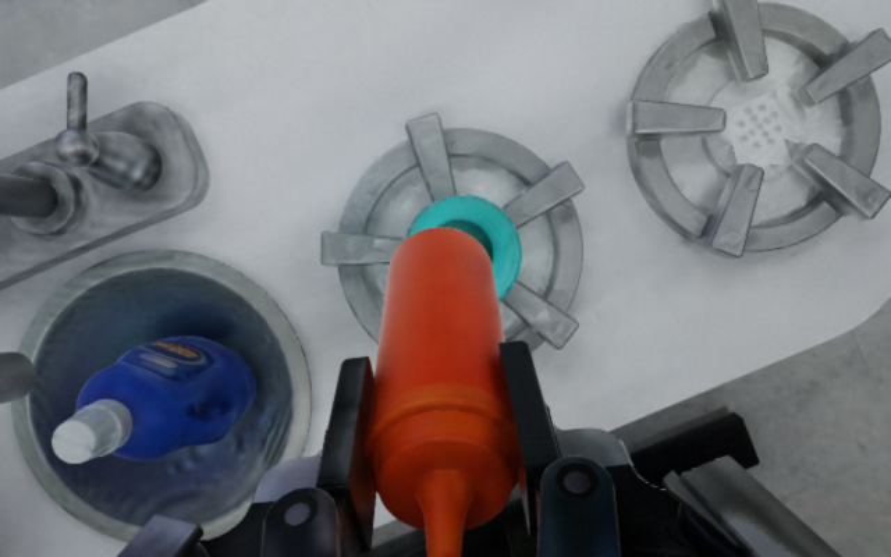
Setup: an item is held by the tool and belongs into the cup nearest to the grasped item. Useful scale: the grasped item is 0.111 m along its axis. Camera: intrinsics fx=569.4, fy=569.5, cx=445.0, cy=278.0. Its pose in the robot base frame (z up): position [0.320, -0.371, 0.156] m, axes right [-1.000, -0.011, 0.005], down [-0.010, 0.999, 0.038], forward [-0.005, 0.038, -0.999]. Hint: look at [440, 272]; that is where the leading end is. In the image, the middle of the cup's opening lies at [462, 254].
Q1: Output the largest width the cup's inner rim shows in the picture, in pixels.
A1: 114 px

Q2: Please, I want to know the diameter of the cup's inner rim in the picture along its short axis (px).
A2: 112 px

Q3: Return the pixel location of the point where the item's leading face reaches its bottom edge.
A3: [440, 315]

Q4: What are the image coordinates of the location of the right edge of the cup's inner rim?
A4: [519, 254]

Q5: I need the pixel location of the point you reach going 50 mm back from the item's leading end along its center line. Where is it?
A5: [443, 362]

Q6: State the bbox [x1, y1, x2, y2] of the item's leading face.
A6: [388, 225, 492, 315]

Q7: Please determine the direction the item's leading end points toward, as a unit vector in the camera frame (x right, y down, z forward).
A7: [-0.02, -0.49, 0.87]

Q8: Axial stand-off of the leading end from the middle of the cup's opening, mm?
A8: Can't tell exactly when looking along the axis: about 19 to 43 mm. A look from the side would settle it.

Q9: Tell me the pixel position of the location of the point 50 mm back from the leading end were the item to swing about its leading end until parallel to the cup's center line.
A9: [439, 278]

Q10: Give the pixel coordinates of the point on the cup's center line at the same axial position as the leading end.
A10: [466, 253]

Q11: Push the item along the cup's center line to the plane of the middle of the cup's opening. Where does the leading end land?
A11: [440, 270]

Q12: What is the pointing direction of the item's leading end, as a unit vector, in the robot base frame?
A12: [0.02, -0.46, -0.89]

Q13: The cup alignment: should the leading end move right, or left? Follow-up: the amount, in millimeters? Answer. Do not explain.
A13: right, 9 mm

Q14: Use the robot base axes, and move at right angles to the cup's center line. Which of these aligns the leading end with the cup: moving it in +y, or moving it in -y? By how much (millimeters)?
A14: -y, 7 mm

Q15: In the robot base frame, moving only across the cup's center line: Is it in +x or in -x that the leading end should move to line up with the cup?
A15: -x

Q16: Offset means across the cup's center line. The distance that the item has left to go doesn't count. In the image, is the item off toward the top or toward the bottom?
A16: Bottom

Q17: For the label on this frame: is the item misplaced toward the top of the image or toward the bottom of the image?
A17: Bottom

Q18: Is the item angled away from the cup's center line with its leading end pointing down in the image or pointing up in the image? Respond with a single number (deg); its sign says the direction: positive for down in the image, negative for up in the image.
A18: -27.3

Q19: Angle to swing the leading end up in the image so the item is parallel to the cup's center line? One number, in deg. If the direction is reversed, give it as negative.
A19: -27.3

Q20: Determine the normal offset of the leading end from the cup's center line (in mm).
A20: 11 mm
